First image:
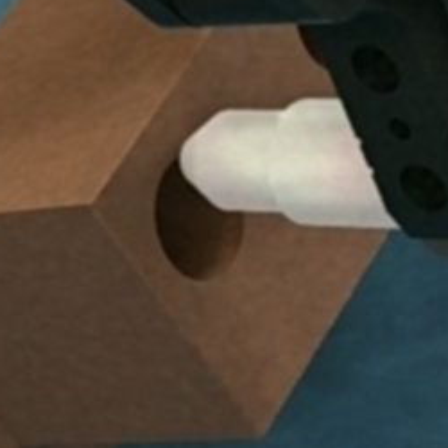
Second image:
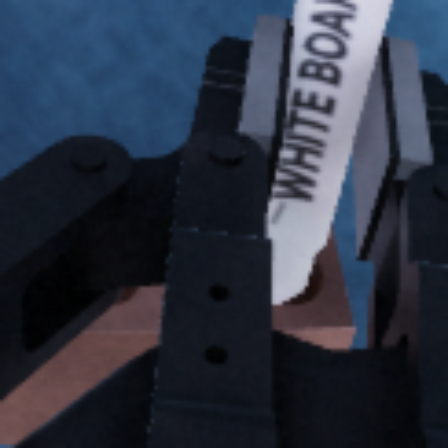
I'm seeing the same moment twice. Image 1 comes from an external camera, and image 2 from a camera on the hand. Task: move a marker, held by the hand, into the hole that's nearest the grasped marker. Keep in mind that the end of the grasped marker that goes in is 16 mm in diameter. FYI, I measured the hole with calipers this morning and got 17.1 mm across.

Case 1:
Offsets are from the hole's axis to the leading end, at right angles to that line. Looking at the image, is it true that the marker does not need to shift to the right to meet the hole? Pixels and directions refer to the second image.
No

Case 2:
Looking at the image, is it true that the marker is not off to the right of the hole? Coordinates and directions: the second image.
Yes

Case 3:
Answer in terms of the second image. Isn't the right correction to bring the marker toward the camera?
No

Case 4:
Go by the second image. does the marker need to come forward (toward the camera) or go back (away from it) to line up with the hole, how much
back, 7.3 mm

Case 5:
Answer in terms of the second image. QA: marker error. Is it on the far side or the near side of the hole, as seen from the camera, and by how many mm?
Near side, 7.3 mm

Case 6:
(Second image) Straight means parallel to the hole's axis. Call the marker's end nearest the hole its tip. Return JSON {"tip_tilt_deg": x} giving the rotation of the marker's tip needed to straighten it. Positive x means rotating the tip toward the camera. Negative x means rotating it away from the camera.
{"tip_tilt_deg": -5.8}
